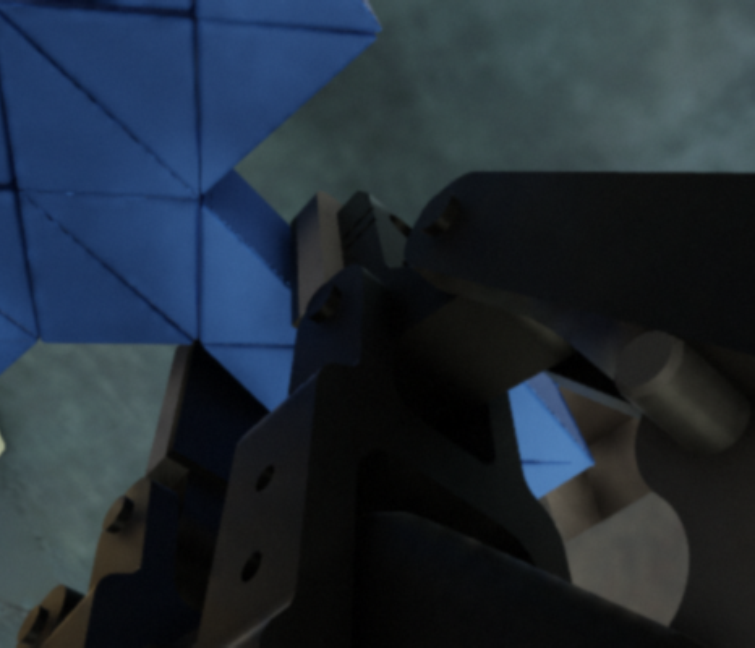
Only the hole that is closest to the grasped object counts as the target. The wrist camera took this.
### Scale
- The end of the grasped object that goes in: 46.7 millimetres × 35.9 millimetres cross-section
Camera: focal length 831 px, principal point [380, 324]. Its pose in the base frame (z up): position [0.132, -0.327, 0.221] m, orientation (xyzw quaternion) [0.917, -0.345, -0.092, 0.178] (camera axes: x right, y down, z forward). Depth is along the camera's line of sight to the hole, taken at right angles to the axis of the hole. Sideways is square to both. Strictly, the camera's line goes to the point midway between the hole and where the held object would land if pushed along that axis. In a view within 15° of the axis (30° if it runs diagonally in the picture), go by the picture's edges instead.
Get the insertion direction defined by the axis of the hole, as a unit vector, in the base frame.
[0.00, -0.97, -0.25]

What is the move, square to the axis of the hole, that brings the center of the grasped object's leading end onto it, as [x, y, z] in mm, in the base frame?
[12.7, 4.8, -18.5]

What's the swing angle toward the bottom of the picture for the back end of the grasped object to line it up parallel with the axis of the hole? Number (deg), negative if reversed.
1.5

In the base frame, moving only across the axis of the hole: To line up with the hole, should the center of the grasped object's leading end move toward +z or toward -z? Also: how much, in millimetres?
18.5 mm -z

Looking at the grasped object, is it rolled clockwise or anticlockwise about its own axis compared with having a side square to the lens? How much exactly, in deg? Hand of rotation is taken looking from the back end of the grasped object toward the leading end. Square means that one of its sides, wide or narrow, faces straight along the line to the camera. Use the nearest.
17.8° clockwise

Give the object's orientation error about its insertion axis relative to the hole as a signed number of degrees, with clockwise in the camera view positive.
-2.6°

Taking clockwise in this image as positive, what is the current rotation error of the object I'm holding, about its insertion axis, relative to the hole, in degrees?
-2.6°

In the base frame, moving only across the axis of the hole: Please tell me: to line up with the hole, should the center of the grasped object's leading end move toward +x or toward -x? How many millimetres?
12.7 mm +x

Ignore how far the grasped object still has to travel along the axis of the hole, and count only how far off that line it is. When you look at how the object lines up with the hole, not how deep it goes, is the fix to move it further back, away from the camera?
Yes

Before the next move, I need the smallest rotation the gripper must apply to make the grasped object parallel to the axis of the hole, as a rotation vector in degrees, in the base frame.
[0, 0, 1]

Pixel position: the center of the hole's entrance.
[602, 421]

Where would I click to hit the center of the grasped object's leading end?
[498, 430]

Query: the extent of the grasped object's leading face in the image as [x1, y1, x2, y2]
[420, 324, 601, 556]

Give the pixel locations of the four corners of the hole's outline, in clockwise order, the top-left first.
[512, 398], [636, 313], [720, 450], [563, 544]

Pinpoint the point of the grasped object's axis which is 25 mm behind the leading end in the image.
[425, 361]

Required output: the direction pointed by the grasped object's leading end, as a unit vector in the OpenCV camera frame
[0.64, 0.60, 0.48]

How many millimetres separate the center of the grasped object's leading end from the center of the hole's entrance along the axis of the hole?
33.8 mm

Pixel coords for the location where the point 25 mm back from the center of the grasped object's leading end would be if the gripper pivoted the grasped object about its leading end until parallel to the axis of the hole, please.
[423, 363]

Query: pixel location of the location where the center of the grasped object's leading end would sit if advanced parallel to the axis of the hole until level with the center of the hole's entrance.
[585, 506]

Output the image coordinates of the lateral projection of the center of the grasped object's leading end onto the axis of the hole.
[523, 342]
